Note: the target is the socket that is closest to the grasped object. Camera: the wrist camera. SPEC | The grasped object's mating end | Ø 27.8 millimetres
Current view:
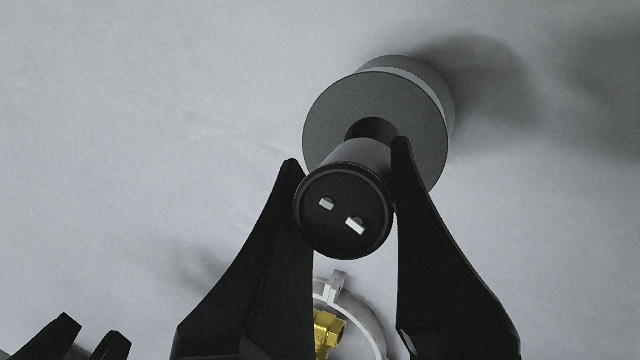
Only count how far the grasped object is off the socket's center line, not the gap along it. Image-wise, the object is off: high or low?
High
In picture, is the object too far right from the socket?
Yes
